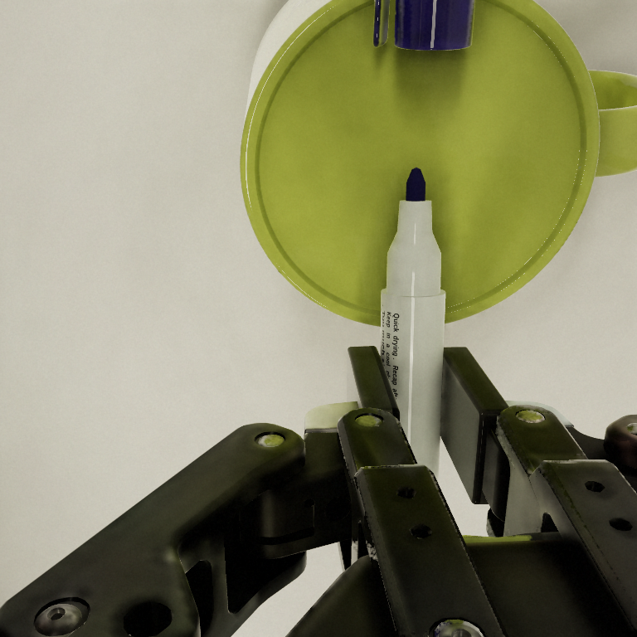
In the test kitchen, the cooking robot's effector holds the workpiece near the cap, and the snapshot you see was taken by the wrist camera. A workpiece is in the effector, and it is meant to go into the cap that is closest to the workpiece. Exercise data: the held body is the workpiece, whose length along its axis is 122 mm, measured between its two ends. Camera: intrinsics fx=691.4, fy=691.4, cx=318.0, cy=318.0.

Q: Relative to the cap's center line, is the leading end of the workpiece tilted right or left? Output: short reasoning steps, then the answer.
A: Leading end at [416, 167]
50 mm back along its center line: [411, 379]
If it were straight, that would be at [406, 356]
The difference has a component of 5.7 px right
At about 4.02 px/mm, that's 5.7 / 4.02 = 1.4 mm
Its rear end leans asin(1.4 / 50) = 2° that way, so its leading end points left
Final answer: left
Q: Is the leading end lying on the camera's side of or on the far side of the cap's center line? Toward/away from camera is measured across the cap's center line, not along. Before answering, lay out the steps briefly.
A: Leading end at [416, 167], cap at [432, 45]
Gap along the axis ≈ 26.1 mm
Pushed straight in, it lands at [422, 43]
Its miss has a component of 2.3 px away from the camera
Scale that way ≈ 0.59 px/mm
Offset = 2.3 / 0.59 = 3.9 mm
Final answer: far side
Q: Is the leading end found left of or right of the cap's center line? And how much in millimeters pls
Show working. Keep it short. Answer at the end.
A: Leading end at [416, 167], cap at [432, 45]
Gap along the axis ≈ 26.1 mm
Pushed straight in, it lands at [422, 43]
Its miss has a component of 10.2 px left
Scale that way ≈ 4.92 px/mm
Offset = 10.2 / 4.92 = 2.1 mm
Final answer: left, 2.1 mm
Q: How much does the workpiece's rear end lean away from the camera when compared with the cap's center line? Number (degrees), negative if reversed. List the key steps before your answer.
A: Leading end at [416, 167]
50 mm back along its center line: [411, 379]
If it were straight, that would be at [406, 356]
The difference has a component of 28.0 px towards the camera
At about 2.11 px/mm, that's 28.0 / 2.11 = 13.3 mm
Its rear end leans asin(13.3 / 50) = 15° that way, so its leading end points away from the camera
Final answer: -15
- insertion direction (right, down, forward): [-0.02, -0.88, -0.47]
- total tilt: 15 deg
